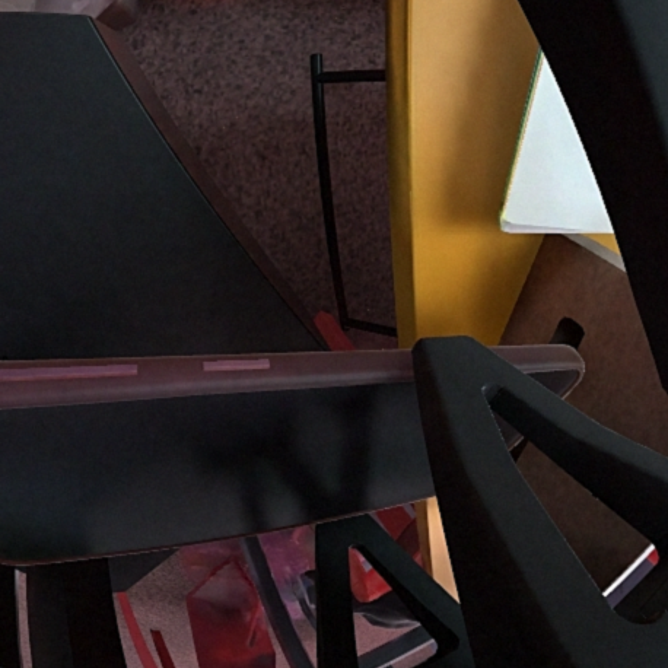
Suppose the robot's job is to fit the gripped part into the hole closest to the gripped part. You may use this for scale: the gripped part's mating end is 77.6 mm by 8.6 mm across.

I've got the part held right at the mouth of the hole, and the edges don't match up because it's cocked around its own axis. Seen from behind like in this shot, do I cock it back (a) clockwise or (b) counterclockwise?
b
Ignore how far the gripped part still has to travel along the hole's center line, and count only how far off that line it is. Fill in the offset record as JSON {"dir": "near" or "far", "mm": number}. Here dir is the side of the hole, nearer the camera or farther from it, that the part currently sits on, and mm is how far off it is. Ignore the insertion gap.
{"dir": "near", "mm": 10}
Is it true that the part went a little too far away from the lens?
No
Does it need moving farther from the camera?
Yes.
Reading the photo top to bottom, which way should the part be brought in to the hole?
Toward the top
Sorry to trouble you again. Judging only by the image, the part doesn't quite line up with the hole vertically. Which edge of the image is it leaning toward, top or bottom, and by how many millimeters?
Bottom, 4 mm
